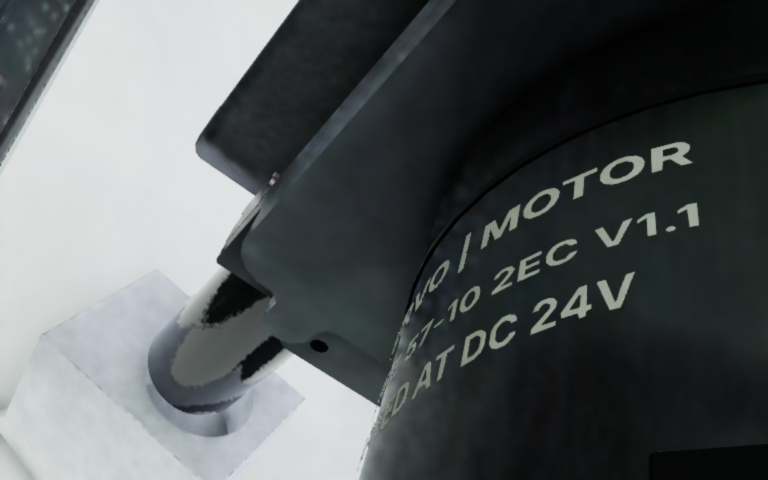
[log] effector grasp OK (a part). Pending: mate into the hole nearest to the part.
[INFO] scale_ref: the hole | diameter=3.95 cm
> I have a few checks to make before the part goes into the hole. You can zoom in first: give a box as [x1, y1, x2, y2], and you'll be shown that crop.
[20, 130, 370, 480]
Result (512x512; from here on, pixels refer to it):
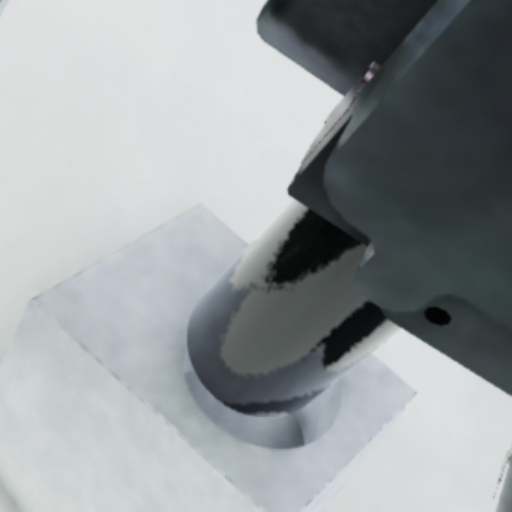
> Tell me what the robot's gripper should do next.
Tilt the part's rear end 9° left and 13° away from the camera, pivoting on its leading end. Move the part 5.4 mm right. Then slide it straight in.
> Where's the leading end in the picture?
[257, 347]
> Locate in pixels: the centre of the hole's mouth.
[264, 377]
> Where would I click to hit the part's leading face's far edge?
[293, 295]
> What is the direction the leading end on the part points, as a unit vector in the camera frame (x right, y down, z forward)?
[-0.56, 0.48, 0.68]
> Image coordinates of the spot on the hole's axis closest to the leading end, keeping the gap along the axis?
[275, 361]
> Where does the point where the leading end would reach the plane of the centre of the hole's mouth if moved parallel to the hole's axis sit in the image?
[246, 364]
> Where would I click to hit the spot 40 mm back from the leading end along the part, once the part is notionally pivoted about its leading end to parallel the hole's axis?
[326, 236]
